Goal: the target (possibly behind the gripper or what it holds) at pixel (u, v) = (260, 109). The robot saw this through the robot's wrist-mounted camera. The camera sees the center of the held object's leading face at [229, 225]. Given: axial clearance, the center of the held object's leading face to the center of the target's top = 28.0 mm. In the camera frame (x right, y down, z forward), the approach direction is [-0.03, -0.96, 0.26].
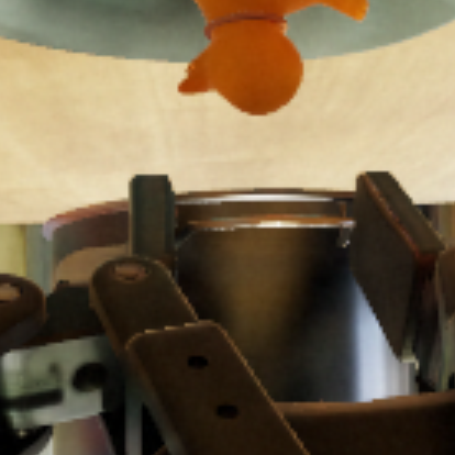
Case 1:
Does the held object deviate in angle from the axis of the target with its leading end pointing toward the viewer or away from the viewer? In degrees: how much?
3° away
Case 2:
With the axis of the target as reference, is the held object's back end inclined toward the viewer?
yes
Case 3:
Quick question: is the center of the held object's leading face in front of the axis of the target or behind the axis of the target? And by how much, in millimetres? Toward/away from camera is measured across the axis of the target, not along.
Can't tell exactly from this view: somewhere between 1.0 mm in front and 13.0 mm behind. A closer look or another angle would help.
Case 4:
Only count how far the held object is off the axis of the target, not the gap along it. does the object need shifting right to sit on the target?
yes
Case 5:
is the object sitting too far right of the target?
no
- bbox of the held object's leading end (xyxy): [41, 185, 414, 252]
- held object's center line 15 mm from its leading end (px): [231, 283]
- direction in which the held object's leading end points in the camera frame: [-0.02, -0.95, 0.31]
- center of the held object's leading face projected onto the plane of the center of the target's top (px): [223, 120]
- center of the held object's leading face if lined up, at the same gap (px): [267, 219]
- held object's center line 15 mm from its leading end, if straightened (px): [231, 283]
